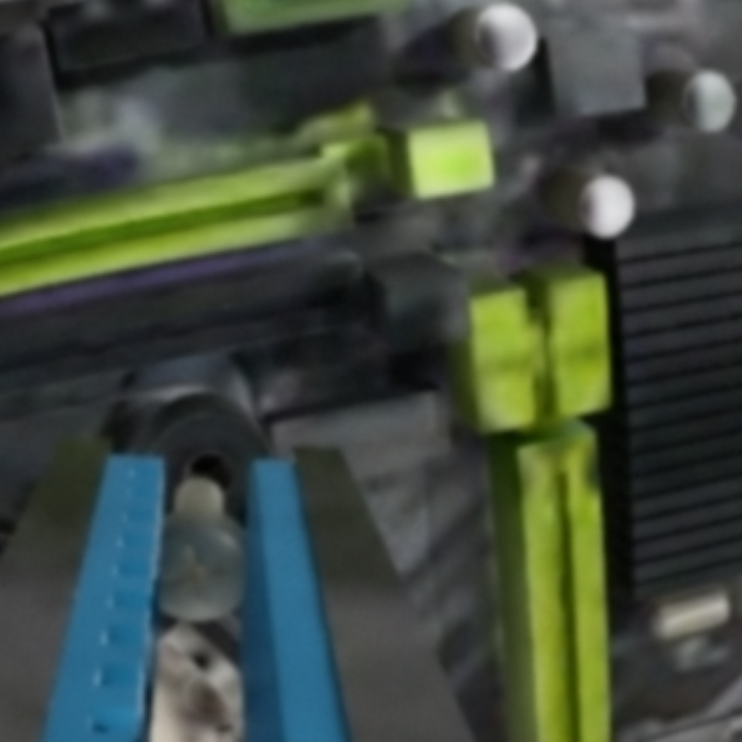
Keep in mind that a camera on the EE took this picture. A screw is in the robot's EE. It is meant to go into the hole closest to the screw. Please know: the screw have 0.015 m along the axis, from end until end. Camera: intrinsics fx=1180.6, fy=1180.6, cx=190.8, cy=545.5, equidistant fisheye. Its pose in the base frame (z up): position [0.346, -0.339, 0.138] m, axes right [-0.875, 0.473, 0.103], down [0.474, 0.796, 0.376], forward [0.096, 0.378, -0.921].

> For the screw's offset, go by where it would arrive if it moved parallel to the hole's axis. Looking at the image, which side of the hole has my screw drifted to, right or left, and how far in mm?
Left, 2 mm

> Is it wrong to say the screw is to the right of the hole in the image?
Yes

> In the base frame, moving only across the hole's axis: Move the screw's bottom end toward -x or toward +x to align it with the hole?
-x

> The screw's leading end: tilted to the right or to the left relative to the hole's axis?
Right

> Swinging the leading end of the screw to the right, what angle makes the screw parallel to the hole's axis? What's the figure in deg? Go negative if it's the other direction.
-7.2

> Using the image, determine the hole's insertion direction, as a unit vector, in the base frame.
[0.00, 0.00, -1.00]

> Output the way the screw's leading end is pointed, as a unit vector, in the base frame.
[-0.12, 0.02, -0.99]
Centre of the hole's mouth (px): [210, 475]
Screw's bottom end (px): [198, 497]
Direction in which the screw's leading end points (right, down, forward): [0.02, -0.41, 0.91]

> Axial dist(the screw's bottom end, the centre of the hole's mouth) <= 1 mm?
No
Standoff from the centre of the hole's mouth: 6 mm
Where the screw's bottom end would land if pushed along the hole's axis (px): [191, 475]
